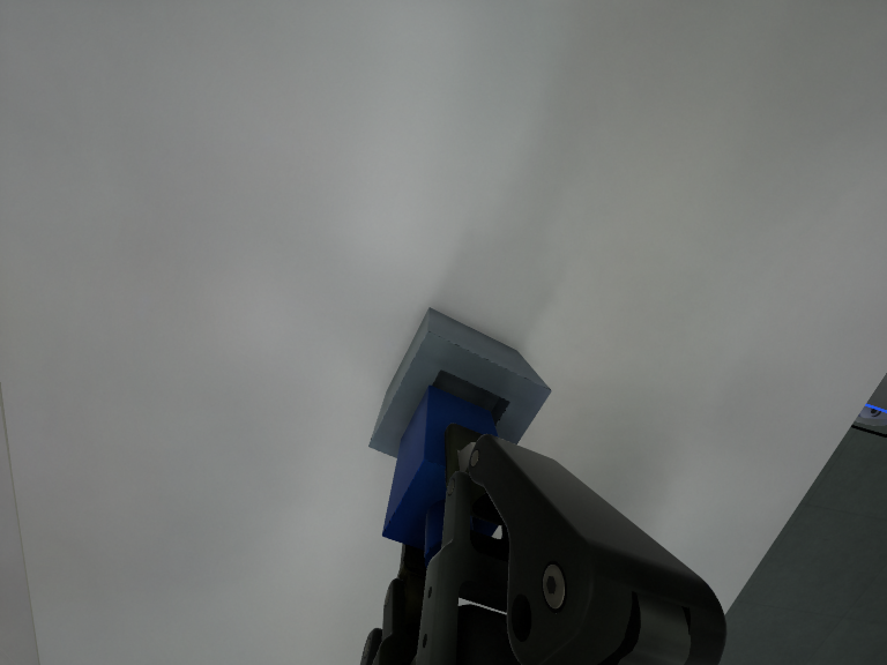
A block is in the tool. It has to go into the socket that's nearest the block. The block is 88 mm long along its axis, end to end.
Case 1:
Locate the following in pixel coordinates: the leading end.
x=445, y=425
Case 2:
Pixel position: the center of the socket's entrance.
x=457, y=418
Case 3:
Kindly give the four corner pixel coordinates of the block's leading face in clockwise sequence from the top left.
x=429, y=384, x=490, y=411, x=459, y=463, x=400, y=439
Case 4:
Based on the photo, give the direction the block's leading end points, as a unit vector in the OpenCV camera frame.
[-0.02, -0.27, 0.96]
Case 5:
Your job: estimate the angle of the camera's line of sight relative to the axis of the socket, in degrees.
31.6 degrees
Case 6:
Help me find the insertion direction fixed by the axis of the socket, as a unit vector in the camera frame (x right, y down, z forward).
[-0.04, -0.26, 0.96]
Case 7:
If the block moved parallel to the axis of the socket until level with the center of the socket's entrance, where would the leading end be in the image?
x=445, y=425
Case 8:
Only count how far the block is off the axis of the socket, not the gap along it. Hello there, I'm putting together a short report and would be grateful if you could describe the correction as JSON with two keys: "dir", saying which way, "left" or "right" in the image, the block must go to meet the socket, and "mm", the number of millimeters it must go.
{"dir": "right", "mm": 8.7}
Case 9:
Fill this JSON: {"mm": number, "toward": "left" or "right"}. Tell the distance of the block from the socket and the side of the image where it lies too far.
{"mm": 8.7, "toward": "left"}
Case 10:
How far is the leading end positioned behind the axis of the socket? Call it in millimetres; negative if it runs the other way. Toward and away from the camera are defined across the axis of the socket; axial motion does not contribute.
+4.0
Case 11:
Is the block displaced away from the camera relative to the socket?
Yes
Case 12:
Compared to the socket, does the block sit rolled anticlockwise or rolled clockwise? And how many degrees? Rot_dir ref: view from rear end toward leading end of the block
Anticlockwise, 1.0 degrees
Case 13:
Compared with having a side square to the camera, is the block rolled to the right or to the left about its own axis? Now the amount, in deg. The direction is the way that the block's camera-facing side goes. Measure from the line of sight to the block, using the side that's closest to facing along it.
Right, 28.2 degrees
